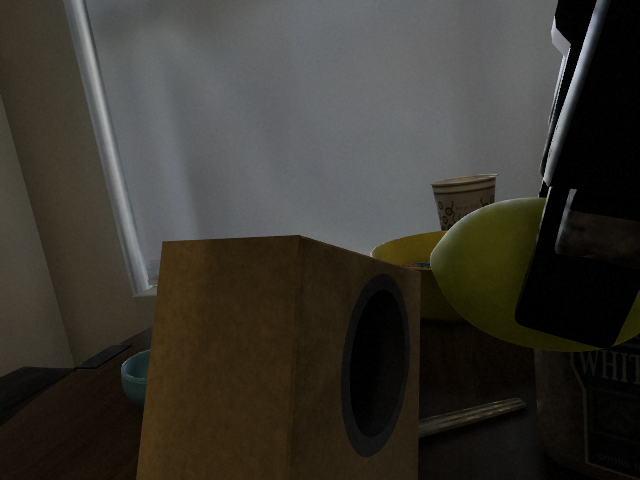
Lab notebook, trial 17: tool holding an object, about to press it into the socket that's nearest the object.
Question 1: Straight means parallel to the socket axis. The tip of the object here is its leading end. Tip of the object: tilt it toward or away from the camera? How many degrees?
Away, 7°
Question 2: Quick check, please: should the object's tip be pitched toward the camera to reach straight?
No
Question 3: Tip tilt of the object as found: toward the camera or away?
As found, the tip is tilted 7° toward the camera.
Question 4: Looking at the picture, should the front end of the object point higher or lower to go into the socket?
lower
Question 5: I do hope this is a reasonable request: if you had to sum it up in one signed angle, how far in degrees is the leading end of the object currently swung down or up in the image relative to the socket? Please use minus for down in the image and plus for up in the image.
+8°
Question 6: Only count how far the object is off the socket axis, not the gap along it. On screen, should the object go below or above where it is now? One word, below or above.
below
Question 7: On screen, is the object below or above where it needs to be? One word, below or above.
above
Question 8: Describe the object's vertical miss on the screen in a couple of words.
Too far up
